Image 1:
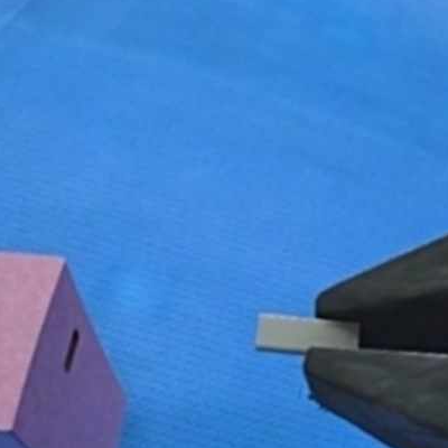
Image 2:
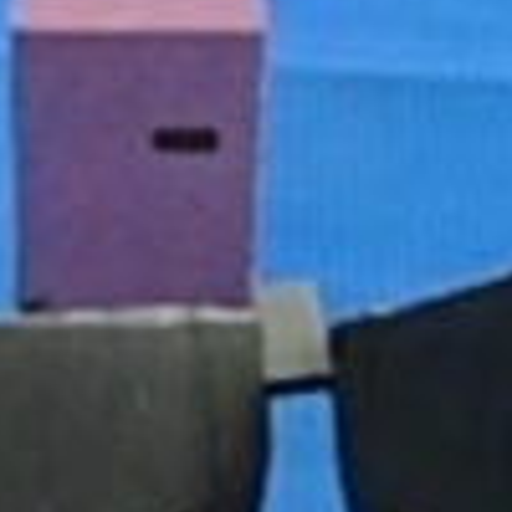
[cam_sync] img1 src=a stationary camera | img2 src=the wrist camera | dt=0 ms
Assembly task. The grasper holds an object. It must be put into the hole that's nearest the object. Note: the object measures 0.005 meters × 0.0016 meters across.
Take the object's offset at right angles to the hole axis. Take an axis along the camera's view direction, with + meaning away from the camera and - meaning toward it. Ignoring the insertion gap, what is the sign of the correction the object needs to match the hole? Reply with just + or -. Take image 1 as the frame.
-
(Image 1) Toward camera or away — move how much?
4.0 mm toward the camera.
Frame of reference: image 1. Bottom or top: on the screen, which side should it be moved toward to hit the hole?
bottom
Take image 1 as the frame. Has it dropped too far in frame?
No
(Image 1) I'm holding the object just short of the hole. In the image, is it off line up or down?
up
